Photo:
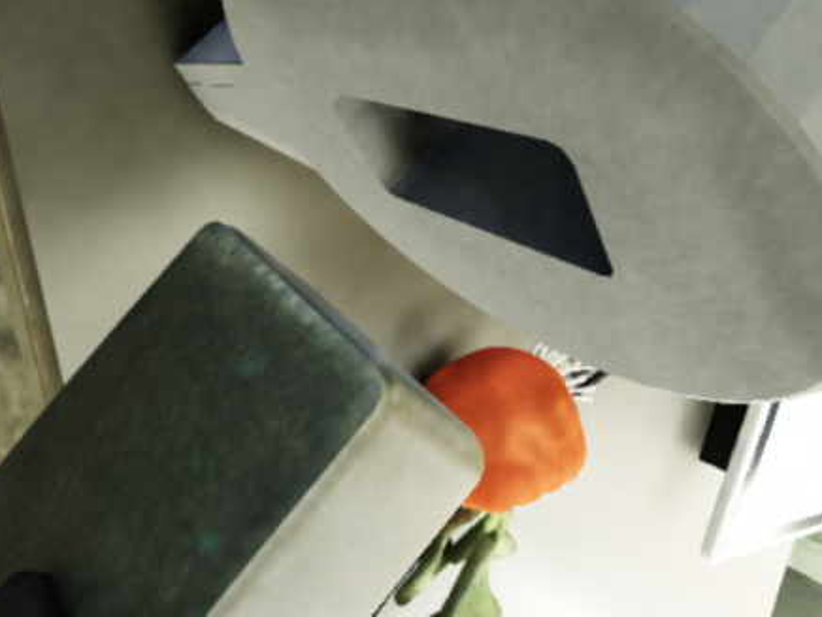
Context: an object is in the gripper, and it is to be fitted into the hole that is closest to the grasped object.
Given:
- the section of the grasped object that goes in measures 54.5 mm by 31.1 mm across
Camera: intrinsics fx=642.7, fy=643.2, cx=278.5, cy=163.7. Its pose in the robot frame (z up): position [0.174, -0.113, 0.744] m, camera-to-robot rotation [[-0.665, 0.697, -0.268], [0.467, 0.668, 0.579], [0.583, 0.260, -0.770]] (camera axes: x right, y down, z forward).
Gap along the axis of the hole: 36.5 mm

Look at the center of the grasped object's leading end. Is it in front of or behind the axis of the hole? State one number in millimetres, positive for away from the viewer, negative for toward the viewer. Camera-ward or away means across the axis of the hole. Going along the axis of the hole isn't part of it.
-10.9

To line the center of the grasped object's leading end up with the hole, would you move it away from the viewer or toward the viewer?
Away
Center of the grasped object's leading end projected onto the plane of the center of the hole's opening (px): (472, 156)
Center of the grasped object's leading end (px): (340, 313)

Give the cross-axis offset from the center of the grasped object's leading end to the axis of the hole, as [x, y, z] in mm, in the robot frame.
[0.0, 8.1, -7.4]
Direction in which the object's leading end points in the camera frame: [0.63, -0.77, 0.10]
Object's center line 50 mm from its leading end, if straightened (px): (113, 583)
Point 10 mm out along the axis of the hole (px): (422, 212)

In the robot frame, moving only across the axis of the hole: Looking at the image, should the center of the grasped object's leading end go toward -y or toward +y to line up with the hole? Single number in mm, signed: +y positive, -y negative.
8.1

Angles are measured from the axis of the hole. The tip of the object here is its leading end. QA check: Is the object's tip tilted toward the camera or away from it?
The tip is tilted 10° toward the camera.

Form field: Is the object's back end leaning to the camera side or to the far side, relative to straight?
The back end leans 10° to the far side.

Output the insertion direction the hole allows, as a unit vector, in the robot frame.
[-1.00, 0.00, 0.00]
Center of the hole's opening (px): (453, 175)
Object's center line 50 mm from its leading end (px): (138, 571)

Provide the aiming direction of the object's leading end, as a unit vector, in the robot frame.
[-0.98, -0.16, 0.09]
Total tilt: 11°
